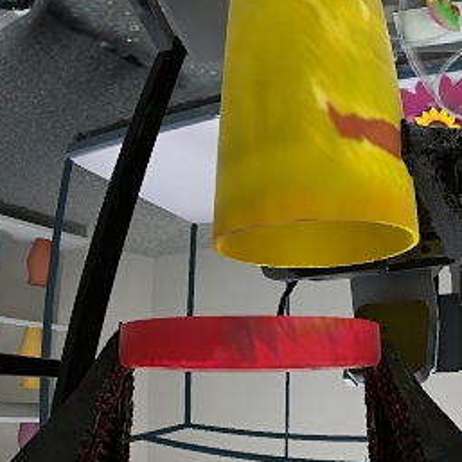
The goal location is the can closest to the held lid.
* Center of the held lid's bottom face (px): (249, 334)
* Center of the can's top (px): (315, 249)
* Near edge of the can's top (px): (324, 217)
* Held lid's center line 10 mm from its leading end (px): (249, 363)
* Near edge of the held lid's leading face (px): (234, 315)
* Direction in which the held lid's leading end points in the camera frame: [0.00, -0.91, 0.41]
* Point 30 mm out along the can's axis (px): (316, 324)
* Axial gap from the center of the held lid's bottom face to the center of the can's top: 34.1 mm
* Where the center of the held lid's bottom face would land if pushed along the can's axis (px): (251, 239)
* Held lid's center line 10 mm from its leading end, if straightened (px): (249, 362)
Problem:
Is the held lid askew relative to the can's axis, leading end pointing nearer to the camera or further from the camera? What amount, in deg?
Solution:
5° further
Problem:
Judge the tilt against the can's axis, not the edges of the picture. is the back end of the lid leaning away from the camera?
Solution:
no
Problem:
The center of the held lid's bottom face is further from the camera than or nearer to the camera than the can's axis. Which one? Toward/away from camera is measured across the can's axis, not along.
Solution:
Nearer
